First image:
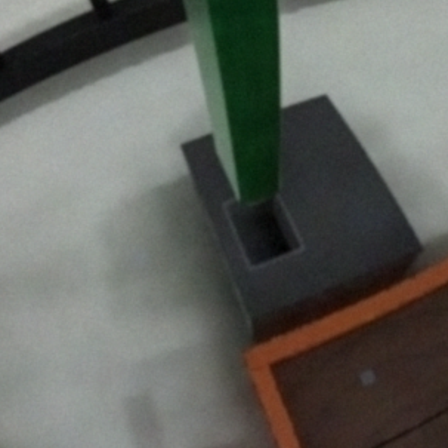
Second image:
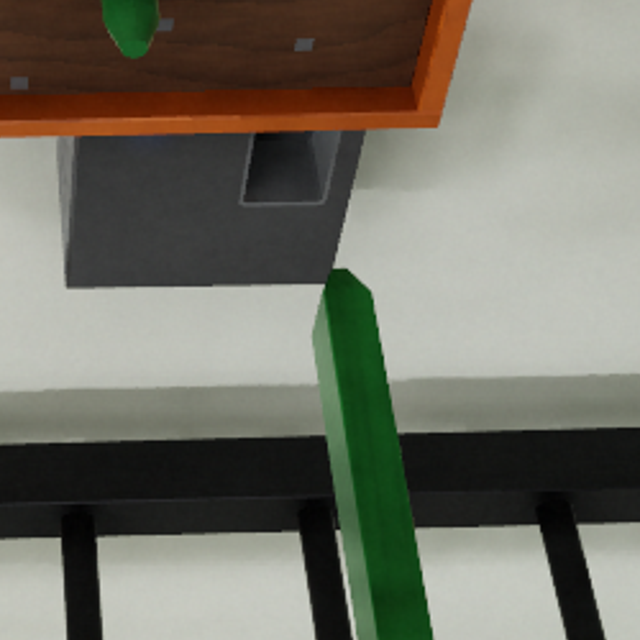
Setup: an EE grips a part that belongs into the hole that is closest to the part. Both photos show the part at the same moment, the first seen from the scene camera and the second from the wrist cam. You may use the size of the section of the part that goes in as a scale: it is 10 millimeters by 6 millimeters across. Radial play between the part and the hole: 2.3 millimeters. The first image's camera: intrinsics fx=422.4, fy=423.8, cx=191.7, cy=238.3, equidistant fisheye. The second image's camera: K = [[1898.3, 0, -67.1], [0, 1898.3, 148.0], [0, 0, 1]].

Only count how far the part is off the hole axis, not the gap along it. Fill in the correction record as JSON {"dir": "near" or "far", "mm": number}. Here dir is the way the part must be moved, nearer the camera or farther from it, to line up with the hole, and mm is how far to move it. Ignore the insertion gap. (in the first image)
{"dir": "far", "mm": 3.7}

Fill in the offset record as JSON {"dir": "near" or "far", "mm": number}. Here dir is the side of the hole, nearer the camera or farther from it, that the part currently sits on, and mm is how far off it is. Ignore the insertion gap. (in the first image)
{"dir": "near", "mm": 3.7}

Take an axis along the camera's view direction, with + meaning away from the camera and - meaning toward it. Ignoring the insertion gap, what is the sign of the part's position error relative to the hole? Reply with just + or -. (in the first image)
-

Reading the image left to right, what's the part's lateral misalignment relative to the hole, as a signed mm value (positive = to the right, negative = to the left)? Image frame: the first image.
-1.6 mm

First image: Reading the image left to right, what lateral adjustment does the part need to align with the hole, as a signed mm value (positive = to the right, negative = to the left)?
+1.6 mm
